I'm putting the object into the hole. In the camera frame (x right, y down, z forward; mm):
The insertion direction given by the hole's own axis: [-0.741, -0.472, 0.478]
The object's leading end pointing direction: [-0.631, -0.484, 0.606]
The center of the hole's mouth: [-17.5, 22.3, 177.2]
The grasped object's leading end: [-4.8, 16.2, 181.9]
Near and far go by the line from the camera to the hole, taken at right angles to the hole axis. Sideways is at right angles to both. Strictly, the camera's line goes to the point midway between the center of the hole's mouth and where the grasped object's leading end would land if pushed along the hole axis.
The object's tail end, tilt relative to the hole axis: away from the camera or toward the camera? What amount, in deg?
8.2° toward

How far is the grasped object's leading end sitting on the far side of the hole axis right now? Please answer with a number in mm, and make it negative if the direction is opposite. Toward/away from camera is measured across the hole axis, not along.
6.0

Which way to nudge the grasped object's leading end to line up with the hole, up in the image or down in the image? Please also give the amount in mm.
13.0 mm down

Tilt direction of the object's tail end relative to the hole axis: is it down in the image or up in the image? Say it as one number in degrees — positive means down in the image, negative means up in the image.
5.1
